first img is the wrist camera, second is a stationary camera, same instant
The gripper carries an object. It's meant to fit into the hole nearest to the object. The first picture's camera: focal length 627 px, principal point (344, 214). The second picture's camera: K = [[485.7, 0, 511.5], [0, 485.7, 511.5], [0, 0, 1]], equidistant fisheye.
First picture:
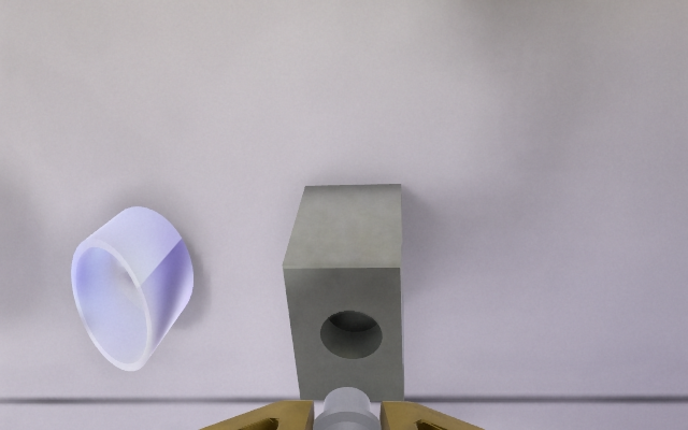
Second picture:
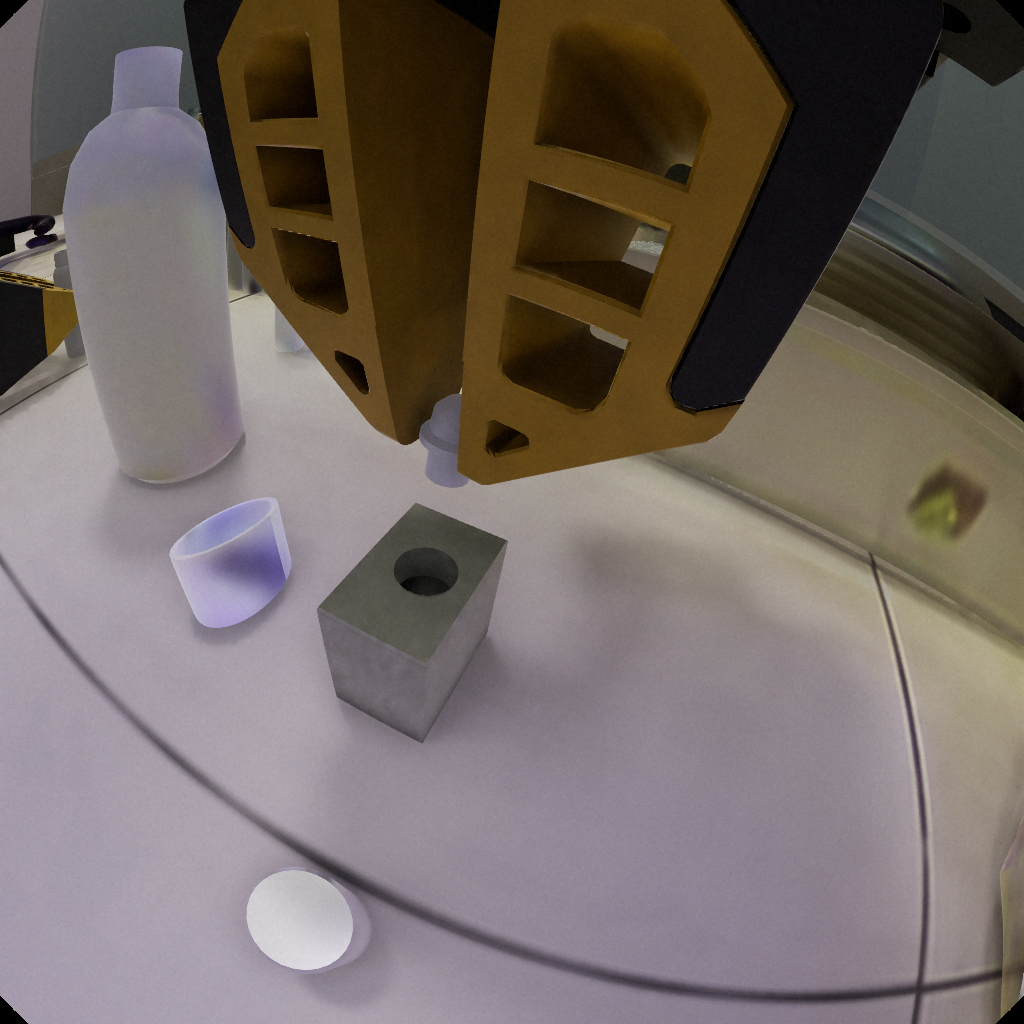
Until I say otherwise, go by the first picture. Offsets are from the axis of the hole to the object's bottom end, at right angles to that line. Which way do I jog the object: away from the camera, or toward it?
away
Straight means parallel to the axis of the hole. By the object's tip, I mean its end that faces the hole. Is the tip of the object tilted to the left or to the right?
The tip is tilted to the left.
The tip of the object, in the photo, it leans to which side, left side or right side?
left
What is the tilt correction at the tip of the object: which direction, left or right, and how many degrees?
Right, 4°
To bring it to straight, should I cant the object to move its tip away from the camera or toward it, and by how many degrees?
Tip toward the camera, 4°
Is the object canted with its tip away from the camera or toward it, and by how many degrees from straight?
Tip away from the camera, 4°
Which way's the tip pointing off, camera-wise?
Away from the camera.
